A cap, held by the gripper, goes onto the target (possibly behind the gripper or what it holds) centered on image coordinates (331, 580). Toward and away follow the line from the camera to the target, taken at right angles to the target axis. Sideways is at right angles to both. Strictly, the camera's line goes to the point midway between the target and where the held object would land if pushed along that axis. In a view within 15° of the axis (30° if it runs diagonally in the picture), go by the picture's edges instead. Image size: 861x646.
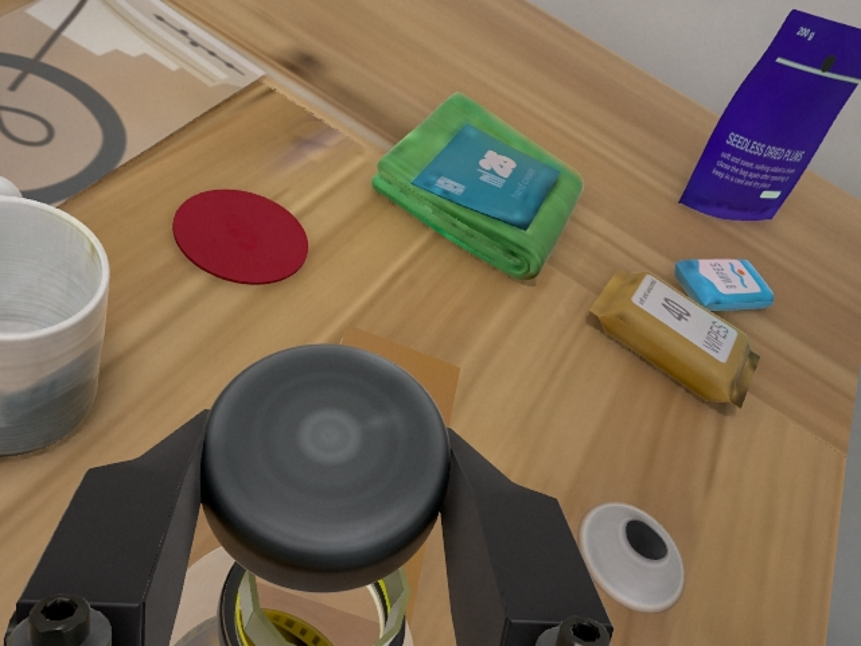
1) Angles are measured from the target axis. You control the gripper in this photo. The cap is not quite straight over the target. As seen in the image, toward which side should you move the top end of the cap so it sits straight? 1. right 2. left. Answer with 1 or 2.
1

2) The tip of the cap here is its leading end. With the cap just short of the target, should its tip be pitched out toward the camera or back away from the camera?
Out toward the camera

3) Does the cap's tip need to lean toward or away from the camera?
It needs to lean toward the camera.

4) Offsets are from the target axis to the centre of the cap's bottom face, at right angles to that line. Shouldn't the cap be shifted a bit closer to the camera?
No

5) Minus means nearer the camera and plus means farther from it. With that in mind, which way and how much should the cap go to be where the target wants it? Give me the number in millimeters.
+7.4 mm

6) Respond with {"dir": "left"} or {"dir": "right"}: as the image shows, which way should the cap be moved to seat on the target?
{"dir": "right"}

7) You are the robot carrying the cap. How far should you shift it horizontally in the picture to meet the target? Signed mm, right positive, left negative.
+10.5 mm
